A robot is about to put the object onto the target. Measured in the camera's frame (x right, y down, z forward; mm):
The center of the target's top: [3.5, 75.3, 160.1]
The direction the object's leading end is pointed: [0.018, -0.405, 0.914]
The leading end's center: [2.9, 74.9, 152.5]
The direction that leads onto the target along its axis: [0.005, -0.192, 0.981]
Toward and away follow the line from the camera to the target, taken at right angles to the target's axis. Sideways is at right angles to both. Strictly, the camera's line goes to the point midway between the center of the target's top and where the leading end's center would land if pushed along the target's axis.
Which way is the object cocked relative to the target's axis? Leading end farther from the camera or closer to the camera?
closer
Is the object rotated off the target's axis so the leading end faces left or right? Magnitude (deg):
right, 1.1 degrees
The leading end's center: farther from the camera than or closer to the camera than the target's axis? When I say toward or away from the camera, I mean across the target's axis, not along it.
closer
